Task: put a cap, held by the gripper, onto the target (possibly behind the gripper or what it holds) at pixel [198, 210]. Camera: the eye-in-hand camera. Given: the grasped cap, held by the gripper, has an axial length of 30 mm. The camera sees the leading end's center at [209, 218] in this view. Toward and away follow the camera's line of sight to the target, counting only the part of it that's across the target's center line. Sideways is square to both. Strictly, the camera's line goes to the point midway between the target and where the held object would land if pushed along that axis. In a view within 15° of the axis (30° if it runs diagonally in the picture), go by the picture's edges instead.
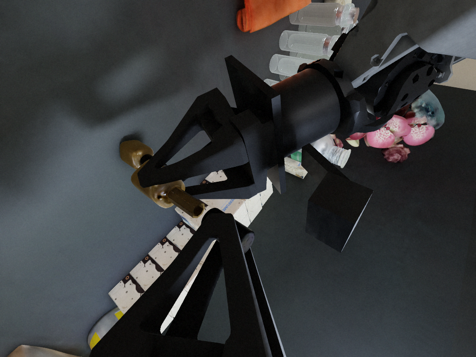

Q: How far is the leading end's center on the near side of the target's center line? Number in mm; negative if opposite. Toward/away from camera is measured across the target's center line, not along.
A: +6.7
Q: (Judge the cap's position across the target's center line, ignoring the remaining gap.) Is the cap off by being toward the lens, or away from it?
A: Toward the lens, 6.7 mm.
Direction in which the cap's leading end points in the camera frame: [-0.75, -0.38, 0.54]
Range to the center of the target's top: 15.8 cm
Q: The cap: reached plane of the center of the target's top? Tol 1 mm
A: No
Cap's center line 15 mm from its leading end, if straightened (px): [228, 231]
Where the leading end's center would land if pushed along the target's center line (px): [193, 207]
